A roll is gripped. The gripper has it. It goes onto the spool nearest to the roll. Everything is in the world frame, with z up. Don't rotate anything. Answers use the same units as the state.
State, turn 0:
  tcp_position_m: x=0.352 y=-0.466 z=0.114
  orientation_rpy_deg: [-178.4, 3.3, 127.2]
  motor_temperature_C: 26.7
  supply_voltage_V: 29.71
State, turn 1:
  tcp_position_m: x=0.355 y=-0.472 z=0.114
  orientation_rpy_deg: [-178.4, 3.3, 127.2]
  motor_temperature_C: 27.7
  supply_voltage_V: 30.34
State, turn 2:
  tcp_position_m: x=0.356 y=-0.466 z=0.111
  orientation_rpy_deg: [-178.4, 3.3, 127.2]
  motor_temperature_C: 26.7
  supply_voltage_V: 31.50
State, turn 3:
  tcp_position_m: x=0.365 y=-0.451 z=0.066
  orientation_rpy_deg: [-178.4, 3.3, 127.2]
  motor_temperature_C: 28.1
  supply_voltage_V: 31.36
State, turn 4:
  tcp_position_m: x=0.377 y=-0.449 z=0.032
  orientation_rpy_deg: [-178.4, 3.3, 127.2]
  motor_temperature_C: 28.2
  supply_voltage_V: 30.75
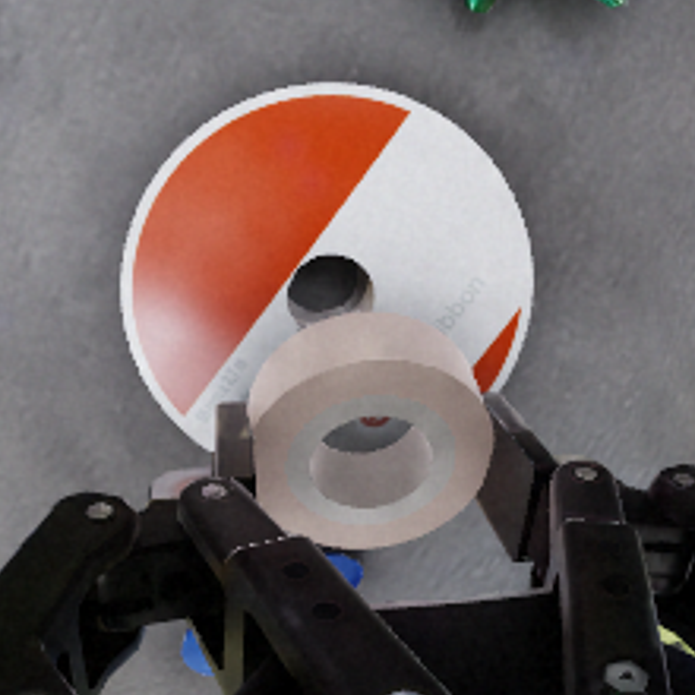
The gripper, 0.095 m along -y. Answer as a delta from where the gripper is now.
x=0.000 y=-0.095 z=0.000
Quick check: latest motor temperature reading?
28.2 C
